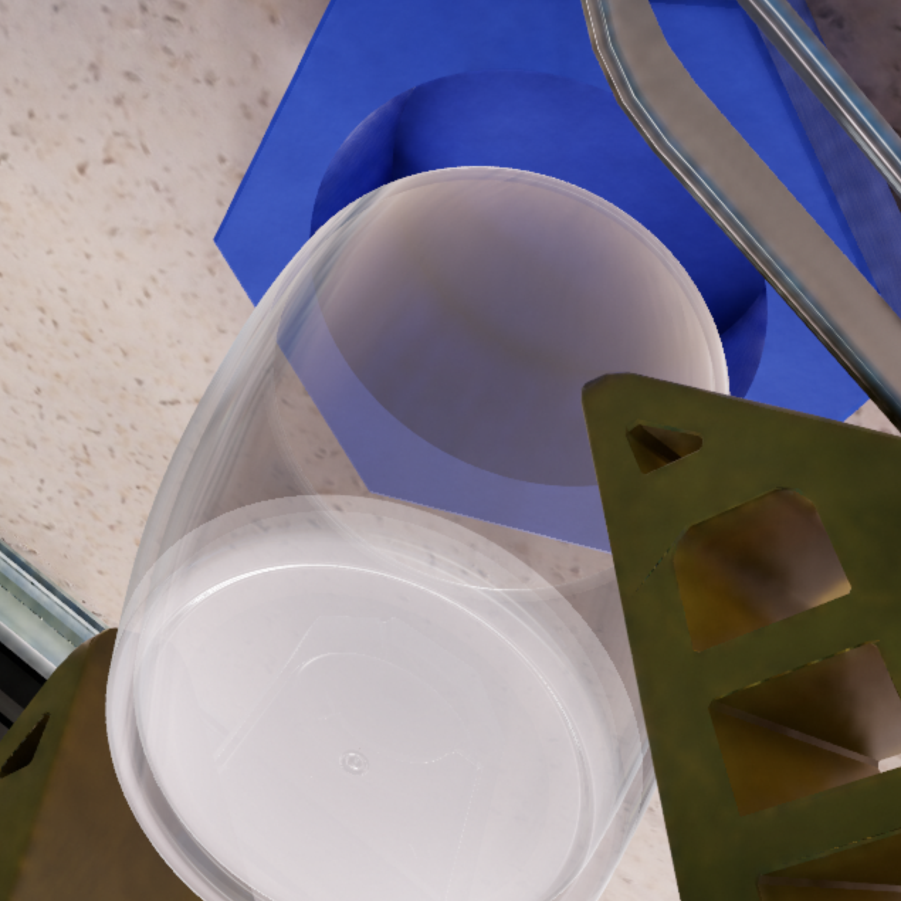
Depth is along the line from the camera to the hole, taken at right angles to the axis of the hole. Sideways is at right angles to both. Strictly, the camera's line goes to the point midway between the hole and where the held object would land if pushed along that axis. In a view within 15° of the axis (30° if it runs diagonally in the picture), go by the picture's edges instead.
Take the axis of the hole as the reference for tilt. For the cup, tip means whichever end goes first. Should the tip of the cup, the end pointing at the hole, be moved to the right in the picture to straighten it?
Yes

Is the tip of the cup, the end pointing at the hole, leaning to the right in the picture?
No

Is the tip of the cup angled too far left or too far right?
Too far left

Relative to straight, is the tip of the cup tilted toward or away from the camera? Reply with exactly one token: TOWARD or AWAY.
AWAY

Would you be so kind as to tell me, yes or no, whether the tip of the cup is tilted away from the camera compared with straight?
Yes

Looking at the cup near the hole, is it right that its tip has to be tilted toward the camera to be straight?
Yes

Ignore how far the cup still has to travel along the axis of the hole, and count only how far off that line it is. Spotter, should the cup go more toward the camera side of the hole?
Yes

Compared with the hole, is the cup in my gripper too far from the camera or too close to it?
It's too far from the camera.
